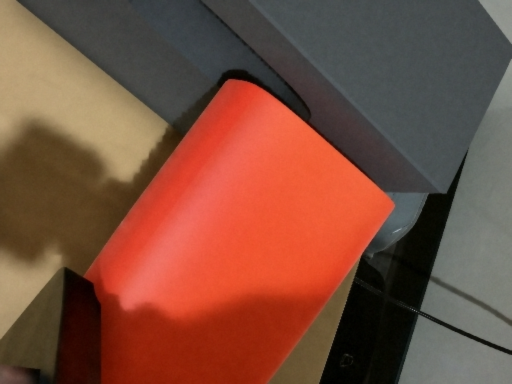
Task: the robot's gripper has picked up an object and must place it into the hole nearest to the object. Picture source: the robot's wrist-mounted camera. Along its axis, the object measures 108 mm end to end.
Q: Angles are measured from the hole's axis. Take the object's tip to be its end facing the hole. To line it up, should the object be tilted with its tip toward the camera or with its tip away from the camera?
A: Tilt it 13° with its tip away from the camera.
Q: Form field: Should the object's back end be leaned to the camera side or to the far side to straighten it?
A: The back end should be leaned 13° to the camera side.
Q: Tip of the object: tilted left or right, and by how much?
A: Right by 4°
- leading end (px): [314, 143]
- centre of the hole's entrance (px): [219, 56]
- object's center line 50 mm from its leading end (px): [160, 356]
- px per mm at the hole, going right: 5.2
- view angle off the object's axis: 79 degrees
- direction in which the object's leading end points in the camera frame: [0.59, -0.81, 0.07]
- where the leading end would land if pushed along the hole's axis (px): [324, 124]
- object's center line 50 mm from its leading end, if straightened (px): [177, 378]
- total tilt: 13 degrees
